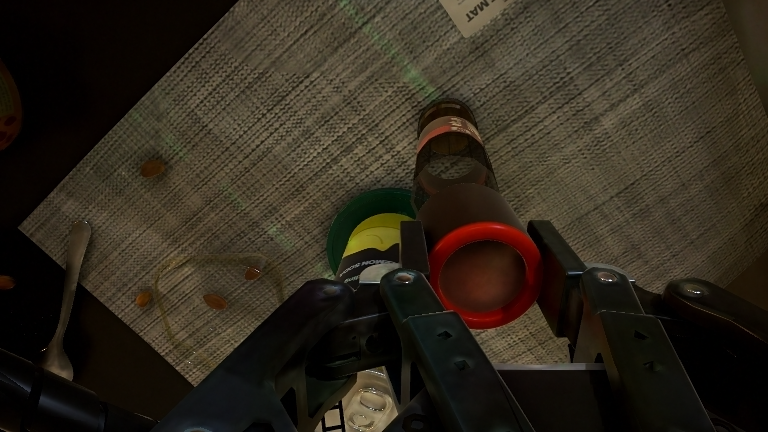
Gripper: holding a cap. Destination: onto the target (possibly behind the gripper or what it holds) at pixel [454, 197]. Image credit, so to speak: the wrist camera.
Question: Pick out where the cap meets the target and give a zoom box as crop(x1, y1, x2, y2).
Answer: crop(350, 170, 570, 390)
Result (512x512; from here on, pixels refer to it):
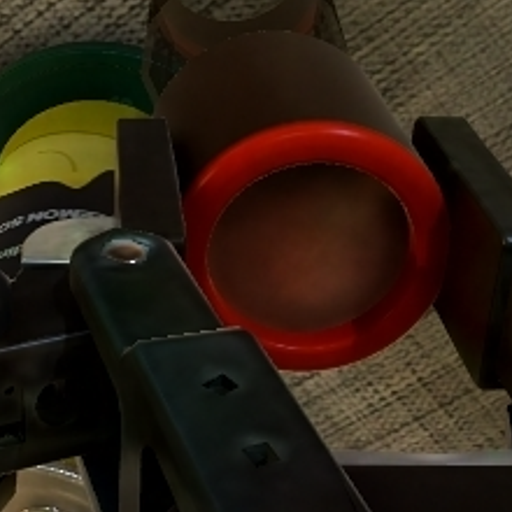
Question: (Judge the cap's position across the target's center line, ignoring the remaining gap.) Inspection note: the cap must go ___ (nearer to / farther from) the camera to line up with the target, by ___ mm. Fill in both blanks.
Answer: Nearer to, 12.4 mm
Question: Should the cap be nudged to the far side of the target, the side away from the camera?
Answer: No
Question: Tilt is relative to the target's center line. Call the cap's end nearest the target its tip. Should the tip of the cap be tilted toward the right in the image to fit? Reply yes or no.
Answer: yes
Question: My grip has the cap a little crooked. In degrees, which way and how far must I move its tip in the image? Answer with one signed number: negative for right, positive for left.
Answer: -5.4°
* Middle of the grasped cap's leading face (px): (266, 143)
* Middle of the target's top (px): (242, 64)
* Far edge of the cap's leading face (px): (274, 247)
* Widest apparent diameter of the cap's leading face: 240 px
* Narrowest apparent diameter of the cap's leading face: 215 px
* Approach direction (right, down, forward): [0.10, -0.41, 0.91]
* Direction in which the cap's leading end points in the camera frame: [0.01, -0.39, 0.92]
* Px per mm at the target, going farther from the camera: 5.8
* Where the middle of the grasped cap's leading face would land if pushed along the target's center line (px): (265, 132)
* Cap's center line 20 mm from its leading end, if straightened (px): (272, 203)
